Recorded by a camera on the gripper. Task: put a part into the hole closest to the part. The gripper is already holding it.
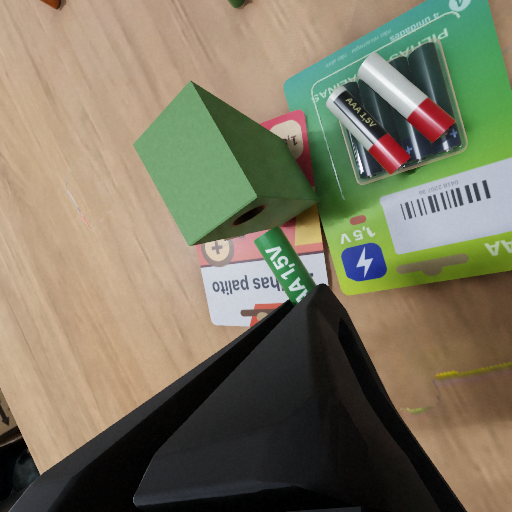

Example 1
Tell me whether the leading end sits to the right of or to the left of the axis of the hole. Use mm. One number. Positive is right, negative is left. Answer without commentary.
2.1
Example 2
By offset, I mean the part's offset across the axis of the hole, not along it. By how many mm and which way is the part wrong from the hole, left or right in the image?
2.1 mm right
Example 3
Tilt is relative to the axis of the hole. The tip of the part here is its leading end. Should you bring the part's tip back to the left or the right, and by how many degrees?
The right, 2°
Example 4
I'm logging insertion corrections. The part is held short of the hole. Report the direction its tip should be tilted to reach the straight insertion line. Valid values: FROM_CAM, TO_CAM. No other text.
FROM_CAM
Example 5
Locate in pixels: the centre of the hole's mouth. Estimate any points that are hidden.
[248, 215]
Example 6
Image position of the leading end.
[265, 232]
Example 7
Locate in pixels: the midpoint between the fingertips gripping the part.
[316, 304]
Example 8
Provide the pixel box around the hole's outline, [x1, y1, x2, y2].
[232, 205, 264, 225]
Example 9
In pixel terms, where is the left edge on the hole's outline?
[232, 225]
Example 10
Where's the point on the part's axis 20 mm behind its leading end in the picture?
[297, 283]
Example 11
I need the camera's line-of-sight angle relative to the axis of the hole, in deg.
78 deg
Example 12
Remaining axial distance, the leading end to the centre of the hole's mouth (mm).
7.8 mm
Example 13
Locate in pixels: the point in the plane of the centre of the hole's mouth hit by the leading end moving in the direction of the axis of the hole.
[254, 212]
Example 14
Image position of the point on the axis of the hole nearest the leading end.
[260, 235]
